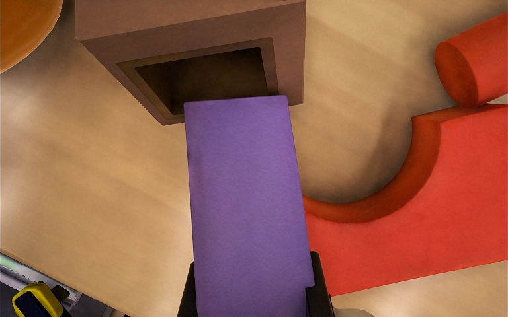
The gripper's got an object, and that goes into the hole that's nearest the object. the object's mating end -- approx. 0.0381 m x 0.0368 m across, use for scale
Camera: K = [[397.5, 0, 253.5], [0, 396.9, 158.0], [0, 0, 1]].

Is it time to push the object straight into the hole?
Not yet. Roll the object 11° anticlockwise, as seen from its tail end. Move the object 7 mm to the left and 25 mm toward the viewer. Then push it straight in.

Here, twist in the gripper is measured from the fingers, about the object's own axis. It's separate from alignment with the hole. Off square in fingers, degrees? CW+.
+9°

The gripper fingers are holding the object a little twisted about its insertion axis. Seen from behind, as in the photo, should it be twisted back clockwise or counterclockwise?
Counterclockwise
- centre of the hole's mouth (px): (210, 85)
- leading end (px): (234, 118)
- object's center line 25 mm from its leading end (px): (240, 179)
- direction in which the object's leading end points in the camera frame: [-0.12, -0.95, 0.28]
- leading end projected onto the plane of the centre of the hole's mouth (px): (233, 111)
